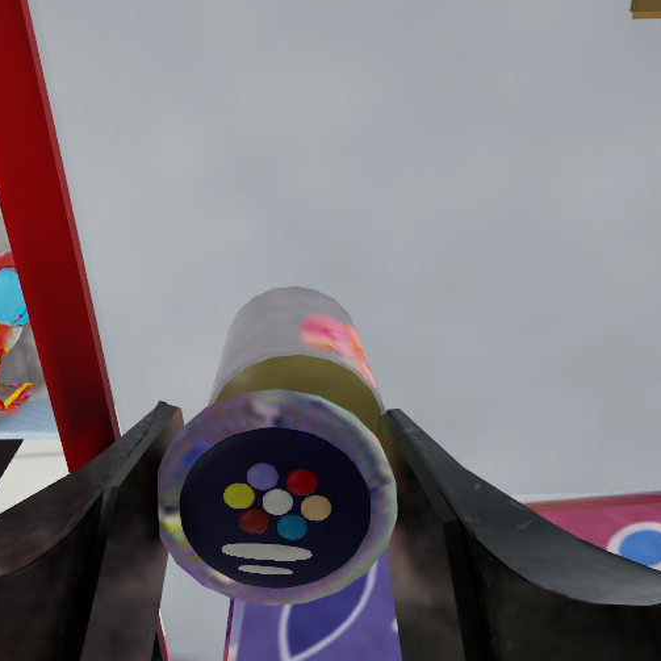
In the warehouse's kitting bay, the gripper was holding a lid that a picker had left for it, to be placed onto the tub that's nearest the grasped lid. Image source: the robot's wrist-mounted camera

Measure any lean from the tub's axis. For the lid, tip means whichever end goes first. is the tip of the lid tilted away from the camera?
yes
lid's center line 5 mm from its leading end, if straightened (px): [274, 512]
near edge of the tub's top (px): [294, 381]
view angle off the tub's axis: 34.7°
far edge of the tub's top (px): [295, 479]
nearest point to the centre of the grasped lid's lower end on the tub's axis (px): [298, 503]
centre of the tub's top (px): [295, 432]
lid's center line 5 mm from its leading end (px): [274, 510]
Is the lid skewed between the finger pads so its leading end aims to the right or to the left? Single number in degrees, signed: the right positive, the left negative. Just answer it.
-0.3
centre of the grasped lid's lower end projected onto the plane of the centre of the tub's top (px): [275, 425]
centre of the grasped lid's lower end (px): [275, 495]
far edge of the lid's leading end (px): [277, 588]
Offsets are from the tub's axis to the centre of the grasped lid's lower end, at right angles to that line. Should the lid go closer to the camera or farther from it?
Farther
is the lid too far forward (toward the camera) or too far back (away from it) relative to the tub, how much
too far forward, 2.1 mm
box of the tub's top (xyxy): [236, 381, 354, 479]
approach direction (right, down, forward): [0.02, -0.43, 0.90]
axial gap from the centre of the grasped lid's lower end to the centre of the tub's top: 0.0250 m
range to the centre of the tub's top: 15.6 cm
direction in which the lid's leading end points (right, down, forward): [0.02, -0.36, 0.93]
